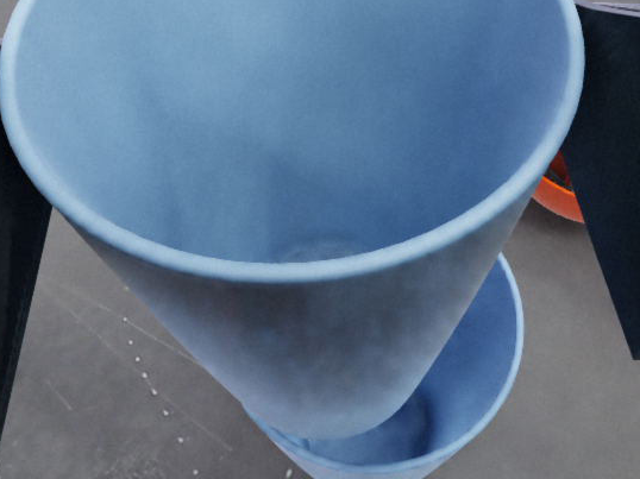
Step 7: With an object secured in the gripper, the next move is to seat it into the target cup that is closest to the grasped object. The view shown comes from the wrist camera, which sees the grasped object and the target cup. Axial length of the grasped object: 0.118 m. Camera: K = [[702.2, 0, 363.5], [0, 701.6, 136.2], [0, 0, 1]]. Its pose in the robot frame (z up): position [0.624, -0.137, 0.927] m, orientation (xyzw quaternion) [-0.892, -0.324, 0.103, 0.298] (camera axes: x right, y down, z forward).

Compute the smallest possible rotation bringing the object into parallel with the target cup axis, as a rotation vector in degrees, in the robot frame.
[0, 0, 0]
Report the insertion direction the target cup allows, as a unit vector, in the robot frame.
[0.00, 0.00, -1.00]
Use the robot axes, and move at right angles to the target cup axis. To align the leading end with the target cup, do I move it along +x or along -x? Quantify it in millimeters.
+x, 4.0 mm
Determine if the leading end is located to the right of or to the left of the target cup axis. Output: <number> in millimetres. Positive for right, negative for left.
-12.5
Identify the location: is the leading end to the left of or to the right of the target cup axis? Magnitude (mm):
left, 12.5 mm
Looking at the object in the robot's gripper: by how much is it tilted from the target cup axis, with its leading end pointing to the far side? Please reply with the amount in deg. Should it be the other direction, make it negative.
0.0
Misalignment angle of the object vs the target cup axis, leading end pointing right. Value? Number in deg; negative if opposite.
0.2
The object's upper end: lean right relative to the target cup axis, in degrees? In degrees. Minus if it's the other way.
-0.2
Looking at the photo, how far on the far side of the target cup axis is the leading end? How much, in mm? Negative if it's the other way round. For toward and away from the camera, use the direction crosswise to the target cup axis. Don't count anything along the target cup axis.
-8.0
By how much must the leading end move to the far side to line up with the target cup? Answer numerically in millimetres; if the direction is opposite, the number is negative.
8.0
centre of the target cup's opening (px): [371, 307]
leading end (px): [326, 334]
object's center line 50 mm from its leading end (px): [318, 247]
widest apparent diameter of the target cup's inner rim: 292 px
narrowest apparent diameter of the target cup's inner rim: 275 px
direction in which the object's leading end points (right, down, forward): [-0.01, 0.60, 0.80]
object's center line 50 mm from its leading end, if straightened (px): [319, 247]
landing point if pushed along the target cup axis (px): [327, 336]
